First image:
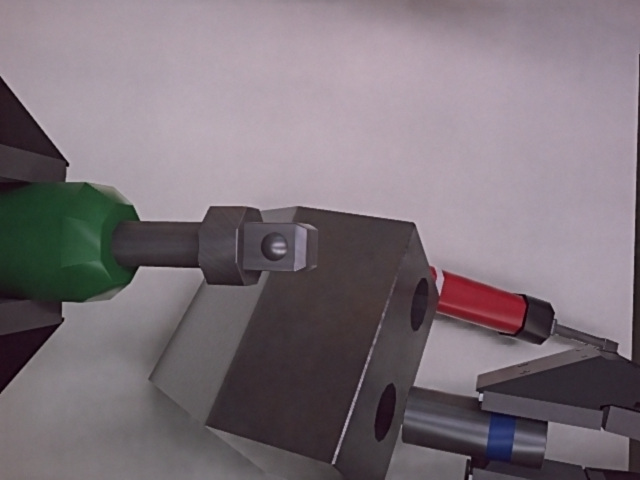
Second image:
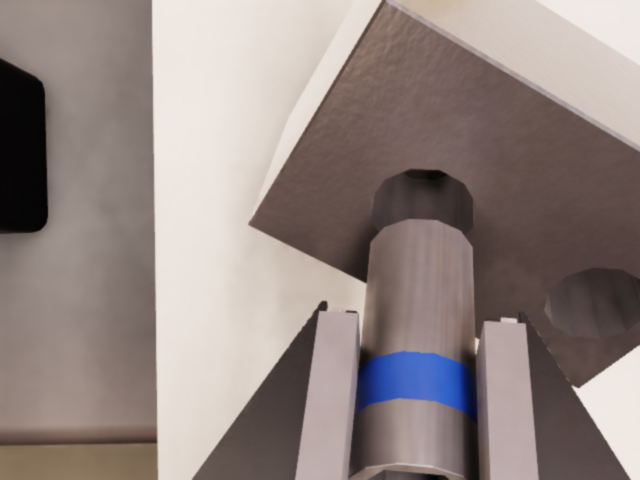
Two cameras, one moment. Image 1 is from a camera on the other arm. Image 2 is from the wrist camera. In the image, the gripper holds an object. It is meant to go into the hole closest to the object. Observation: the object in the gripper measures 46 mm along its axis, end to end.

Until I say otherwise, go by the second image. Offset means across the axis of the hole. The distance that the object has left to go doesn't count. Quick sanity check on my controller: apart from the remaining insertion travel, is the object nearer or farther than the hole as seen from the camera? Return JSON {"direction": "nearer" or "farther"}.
{"direction": "farther"}
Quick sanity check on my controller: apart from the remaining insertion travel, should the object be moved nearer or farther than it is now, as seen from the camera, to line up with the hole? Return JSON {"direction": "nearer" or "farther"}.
{"direction": "nearer"}
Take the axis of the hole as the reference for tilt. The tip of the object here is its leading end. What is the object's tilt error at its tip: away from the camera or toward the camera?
The tip is off by 10° toward the camera.
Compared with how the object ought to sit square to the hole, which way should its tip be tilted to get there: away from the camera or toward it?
Away from the camera
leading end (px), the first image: x=406, y=413
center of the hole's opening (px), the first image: x=385, y=412
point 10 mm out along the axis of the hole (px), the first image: x=413, y=419
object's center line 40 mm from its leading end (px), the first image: x=525, y=436
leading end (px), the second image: x=420, y=251
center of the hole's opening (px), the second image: x=422, y=212
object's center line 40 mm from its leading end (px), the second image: x=413, y=452
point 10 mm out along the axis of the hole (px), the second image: x=420, y=245
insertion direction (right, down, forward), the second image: [0.15, -0.64, 0.76]
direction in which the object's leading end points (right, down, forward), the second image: [0.12, -0.76, 0.64]
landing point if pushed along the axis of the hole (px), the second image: x=421, y=231
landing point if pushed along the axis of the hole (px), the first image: x=390, y=409
